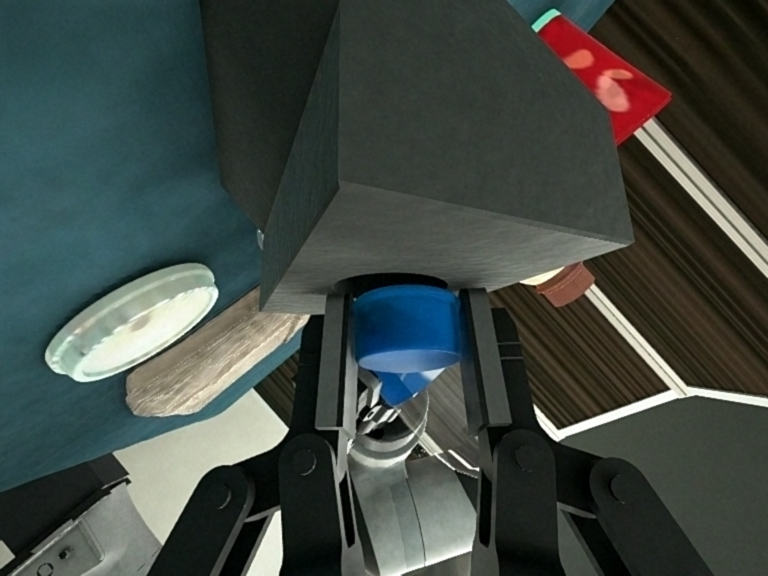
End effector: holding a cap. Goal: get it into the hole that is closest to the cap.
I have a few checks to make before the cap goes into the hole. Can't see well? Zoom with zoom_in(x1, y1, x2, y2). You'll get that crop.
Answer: zoom_in(270, 190, 520, 440)
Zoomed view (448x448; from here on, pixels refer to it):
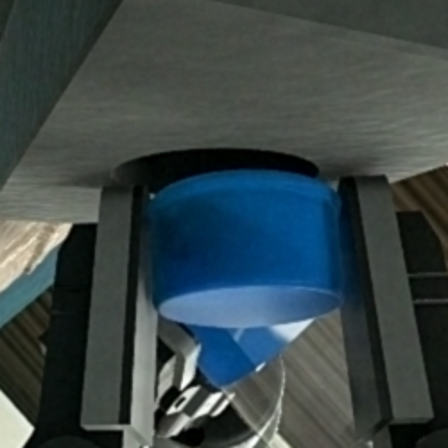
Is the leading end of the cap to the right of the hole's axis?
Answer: yes
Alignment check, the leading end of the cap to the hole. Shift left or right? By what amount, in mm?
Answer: left, 4.7 mm
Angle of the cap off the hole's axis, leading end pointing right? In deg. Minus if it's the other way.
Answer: 0.1
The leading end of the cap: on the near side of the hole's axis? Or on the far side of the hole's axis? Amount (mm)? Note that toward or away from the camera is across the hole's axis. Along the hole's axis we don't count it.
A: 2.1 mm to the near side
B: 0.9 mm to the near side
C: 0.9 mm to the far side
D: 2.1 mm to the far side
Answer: D
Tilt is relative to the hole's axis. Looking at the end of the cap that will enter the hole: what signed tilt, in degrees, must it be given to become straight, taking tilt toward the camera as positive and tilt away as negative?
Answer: 11.4°
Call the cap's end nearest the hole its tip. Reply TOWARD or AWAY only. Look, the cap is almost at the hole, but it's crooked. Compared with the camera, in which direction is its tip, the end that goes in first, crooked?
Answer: AWAY
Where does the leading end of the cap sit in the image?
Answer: (244, 206)
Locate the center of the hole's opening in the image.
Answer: (215, 176)
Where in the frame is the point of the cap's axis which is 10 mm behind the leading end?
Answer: (246, 263)
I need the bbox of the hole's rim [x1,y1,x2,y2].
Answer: [111, 147, 318, 198]
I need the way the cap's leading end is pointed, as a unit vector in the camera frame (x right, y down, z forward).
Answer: [-0.01, -0.90, 0.43]
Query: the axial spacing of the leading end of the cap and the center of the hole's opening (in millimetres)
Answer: 4.8 mm
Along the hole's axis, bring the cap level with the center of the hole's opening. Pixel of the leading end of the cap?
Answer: (243, 178)
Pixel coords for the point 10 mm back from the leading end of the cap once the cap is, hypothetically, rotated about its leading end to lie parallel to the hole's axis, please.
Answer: (246, 265)
